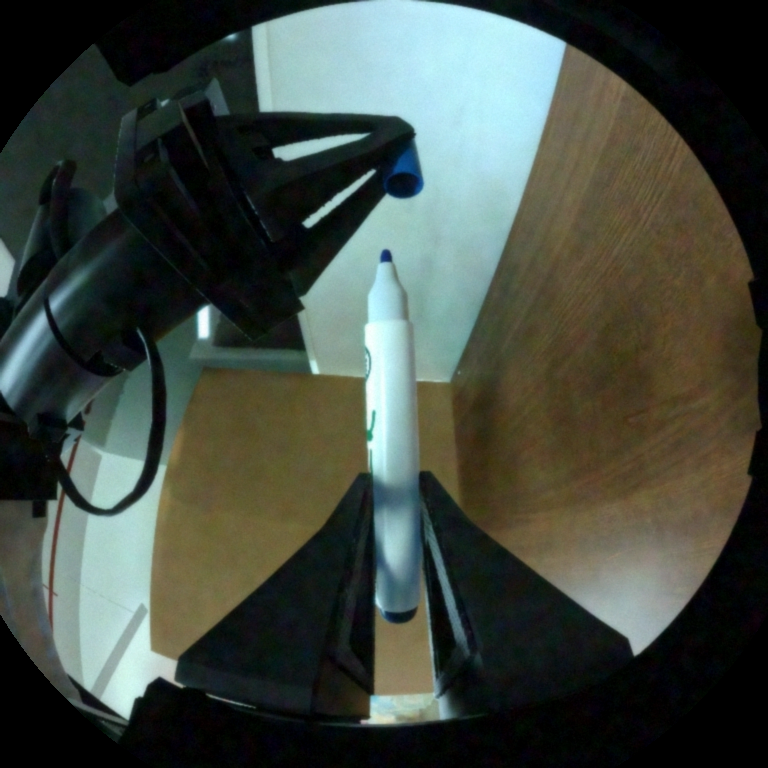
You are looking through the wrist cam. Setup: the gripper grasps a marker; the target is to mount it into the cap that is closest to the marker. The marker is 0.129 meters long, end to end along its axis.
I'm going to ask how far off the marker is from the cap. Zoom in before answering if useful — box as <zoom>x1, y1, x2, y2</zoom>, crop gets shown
<zoom>240, 100, 480, 340</zoom>
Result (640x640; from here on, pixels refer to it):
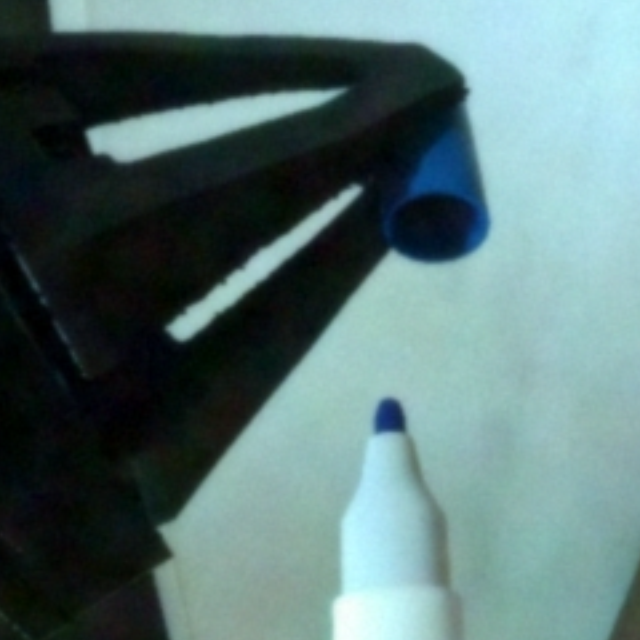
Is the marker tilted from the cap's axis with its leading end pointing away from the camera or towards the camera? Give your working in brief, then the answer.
If it were straight, the marker would be seen about 54° from end-on
It's seen about 61° from end-on
Its rear end leans 61 - 54 = 7° away from the camera, so its leading end points towards the camera
=> Towards
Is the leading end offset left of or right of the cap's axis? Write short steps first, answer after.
Leading end at (388, 397), cap at (436, 227)
Gap along the axis ≈ 28.3 mm
Pushed straight in, it lands at (382, 249)
Its miss has a component of 56.1 px left
Scale that way ≈ 6.98 px/mm
Offset = 56.1 / 6.98 = 8.0 mm
=> Left
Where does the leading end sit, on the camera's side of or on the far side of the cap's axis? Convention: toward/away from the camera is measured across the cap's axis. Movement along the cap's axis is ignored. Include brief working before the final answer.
Leading end at (388, 397), cap at (436, 227)
Gap along the axis ≈ 28.3 mm
Pushed straight in, it lands at (382, 249)
Its miss has a component of 19.0 px away from the camera
Scale that way ≈ 4.81 px/mm
Offset = 19.0 / 4.81 = 4.0 mm
=> Far side
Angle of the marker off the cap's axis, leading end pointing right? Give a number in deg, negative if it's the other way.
0
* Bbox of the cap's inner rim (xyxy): [388, 193, 483, 259]
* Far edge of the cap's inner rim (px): (437, 259)
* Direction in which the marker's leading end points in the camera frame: [-0.03, -1.00, 0.07]
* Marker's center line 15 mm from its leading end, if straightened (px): (393, 496)
